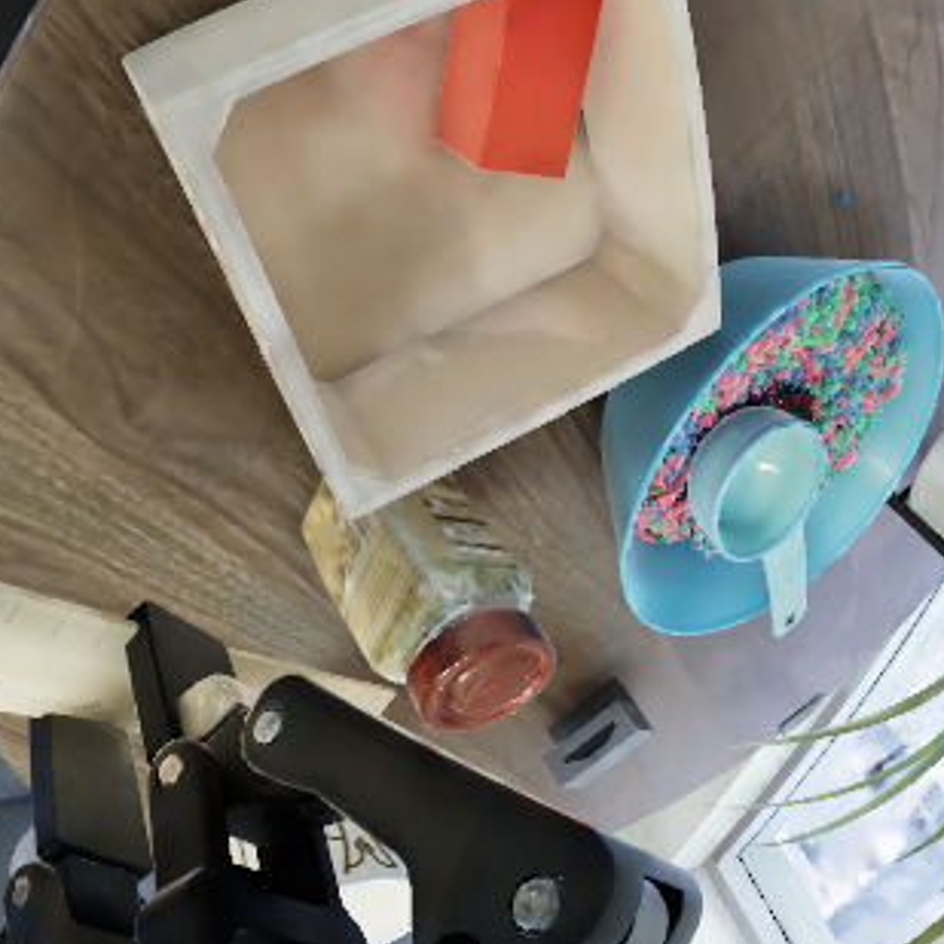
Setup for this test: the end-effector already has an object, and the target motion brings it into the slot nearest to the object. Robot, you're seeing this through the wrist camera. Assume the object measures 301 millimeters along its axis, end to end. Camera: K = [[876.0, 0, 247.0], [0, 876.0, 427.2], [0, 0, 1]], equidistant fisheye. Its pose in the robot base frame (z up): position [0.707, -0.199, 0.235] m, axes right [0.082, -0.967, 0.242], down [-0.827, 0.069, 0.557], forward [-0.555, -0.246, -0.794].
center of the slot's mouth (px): x=591, y=746
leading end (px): x=355, y=725
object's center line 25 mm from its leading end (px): x=307, y=718
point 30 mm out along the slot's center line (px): x=576, y=744

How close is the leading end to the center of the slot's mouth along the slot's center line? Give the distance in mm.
Can't tell exactly when looking along the axis: about 226 to 275 mm. A look from the side would help.
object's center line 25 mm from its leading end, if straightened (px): x=306, y=718
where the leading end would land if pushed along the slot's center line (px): x=589, y=754
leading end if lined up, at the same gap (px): x=359, y=710

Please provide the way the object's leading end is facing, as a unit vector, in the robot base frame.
[-0.65, -0.72, -0.24]

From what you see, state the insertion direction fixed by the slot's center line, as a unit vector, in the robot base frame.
[-0.64, -0.73, -0.23]

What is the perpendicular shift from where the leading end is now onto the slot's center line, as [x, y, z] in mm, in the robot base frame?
[2.9, -1.7, -2.8]

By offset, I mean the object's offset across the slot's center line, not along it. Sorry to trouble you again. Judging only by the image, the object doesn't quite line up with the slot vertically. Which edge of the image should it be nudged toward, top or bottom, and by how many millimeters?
Top, 4.1 mm

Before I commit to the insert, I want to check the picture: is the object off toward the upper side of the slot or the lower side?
It's off toward the lower side in the picture.
